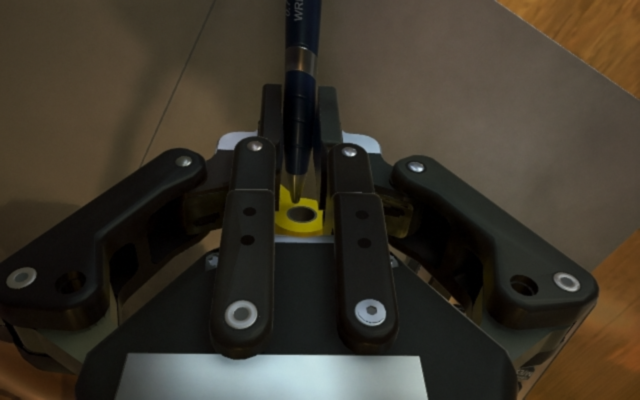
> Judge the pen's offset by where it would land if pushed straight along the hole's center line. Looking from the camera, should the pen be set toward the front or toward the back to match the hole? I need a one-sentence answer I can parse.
It should be set toward the front.
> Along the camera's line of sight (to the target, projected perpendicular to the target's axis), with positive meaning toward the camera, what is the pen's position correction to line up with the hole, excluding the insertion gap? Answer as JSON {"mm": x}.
{"mm": 3.8}
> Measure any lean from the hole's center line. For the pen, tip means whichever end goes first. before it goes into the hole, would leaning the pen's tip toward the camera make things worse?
no
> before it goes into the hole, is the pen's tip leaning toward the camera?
no
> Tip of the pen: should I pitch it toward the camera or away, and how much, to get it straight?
Toward, 4°
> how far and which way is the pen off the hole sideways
2.8 mm left
